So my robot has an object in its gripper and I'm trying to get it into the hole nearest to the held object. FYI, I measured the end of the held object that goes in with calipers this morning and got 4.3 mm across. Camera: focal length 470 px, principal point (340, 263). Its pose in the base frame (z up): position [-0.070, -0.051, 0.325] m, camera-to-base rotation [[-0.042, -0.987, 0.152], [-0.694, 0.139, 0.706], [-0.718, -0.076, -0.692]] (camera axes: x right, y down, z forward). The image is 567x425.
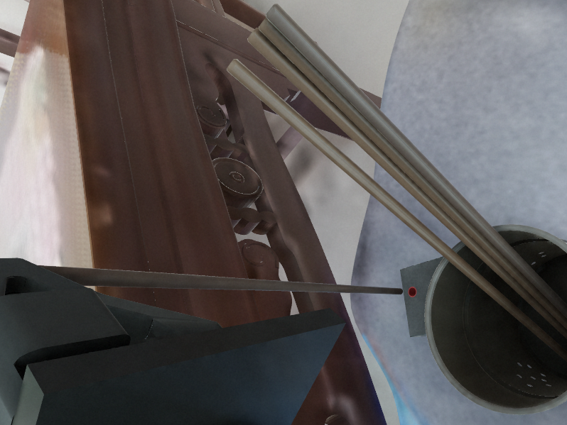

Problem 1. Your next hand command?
Move the object 3 mm closer to the camera. Then guide it straight in.
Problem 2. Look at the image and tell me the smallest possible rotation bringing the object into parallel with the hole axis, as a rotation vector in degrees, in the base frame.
[0, 0, 0]
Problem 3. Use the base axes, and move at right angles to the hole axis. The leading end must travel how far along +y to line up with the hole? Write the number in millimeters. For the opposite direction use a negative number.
-3
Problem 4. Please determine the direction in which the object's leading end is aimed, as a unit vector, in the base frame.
[0.01, 0.00, -1.00]
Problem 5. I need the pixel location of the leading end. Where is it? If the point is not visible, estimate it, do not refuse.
(401, 291)
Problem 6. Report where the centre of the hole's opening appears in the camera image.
(412, 291)
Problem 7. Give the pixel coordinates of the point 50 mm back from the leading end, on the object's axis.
(344, 288)
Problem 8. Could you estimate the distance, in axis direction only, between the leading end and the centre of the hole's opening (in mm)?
8 mm
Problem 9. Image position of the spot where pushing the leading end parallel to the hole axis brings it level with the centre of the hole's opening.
(408, 291)
